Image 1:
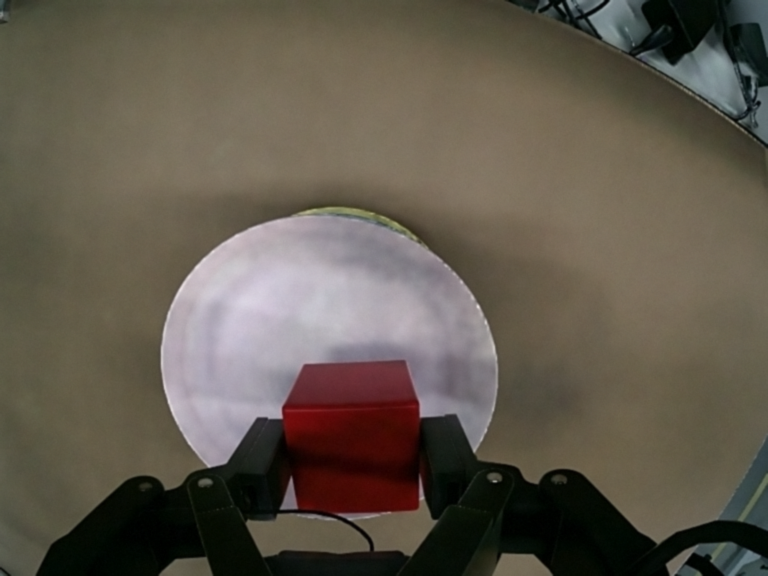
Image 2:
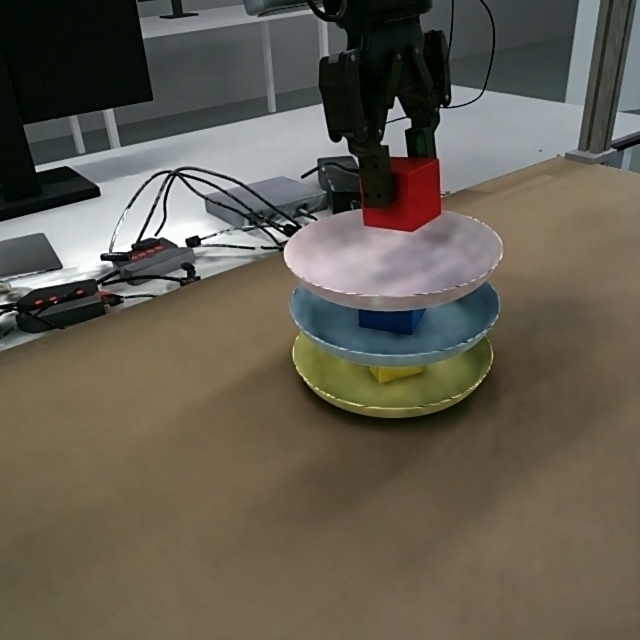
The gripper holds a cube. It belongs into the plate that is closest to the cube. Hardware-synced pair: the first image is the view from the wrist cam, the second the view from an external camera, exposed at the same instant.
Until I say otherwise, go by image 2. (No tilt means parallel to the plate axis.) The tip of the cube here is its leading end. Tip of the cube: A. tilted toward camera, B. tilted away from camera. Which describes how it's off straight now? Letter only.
A
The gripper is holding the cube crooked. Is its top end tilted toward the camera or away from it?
away
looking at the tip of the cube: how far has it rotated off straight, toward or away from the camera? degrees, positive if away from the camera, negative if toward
-4.0°
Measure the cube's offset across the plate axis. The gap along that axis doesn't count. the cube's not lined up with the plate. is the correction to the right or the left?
to the left
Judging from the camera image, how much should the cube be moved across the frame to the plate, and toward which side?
10 mm toward the left
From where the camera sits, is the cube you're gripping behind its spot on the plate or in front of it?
Behind
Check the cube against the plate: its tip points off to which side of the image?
Right
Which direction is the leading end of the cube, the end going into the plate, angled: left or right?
right
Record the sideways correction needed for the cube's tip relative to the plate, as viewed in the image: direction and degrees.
Left, 4.5°
